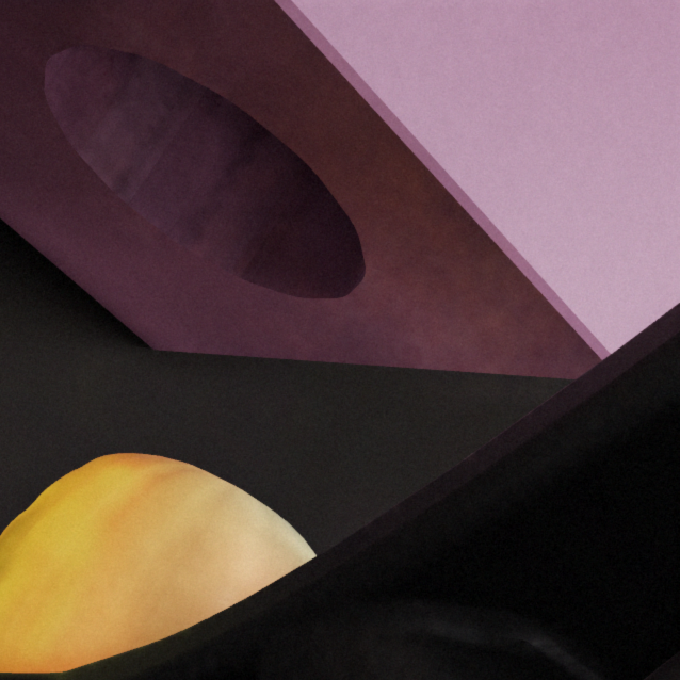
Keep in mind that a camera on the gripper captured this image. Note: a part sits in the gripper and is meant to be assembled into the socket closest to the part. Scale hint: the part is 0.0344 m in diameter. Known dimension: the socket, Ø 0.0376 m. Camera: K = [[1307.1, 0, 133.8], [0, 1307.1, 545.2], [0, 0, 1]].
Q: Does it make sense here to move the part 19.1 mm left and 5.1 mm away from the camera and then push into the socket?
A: Not yet. Tilt the part's rear end 3.0 degrees left and 3.0 degrees towards the camera, pivoting on its leading end. Then make that move, and guide it straight in.
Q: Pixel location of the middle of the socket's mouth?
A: (200, 182)
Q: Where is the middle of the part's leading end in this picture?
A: (237, 487)
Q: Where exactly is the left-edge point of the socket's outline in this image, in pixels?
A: (42, 75)
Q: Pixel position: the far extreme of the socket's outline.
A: (176, 242)
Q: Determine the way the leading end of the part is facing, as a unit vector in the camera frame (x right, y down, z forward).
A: [0.50, -0.86, 0.07]
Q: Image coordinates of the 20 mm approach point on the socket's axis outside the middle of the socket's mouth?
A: (89, 346)
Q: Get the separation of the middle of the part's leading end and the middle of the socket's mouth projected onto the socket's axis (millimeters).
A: 24.5 mm
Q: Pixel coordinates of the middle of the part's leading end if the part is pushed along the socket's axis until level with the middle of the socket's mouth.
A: (374, 276)
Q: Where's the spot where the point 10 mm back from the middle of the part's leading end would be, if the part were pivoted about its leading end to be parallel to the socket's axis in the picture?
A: (179, 576)
